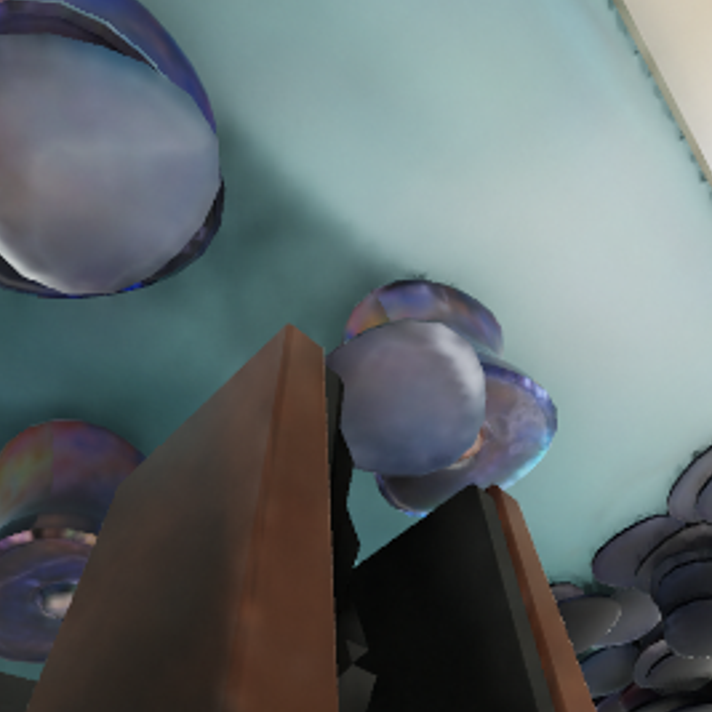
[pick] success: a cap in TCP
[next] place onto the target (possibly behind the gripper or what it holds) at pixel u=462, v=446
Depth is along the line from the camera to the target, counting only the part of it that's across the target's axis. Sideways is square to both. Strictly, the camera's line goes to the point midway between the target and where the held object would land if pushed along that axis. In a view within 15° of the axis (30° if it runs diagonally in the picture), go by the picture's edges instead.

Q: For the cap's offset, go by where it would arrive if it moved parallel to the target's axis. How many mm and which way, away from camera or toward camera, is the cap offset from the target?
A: 13 mm toward the camera.
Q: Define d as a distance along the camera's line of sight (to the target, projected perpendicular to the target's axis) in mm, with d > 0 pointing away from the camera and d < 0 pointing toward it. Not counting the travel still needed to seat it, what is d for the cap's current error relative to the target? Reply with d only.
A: -13
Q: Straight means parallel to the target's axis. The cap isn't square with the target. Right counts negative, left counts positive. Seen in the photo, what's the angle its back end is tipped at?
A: 9°
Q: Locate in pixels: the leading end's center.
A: (394, 401)
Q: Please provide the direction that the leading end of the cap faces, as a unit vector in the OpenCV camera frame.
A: [-0.08, -0.64, 0.77]
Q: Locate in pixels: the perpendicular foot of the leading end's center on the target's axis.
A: (470, 460)
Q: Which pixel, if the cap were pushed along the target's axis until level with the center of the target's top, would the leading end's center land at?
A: (388, 387)
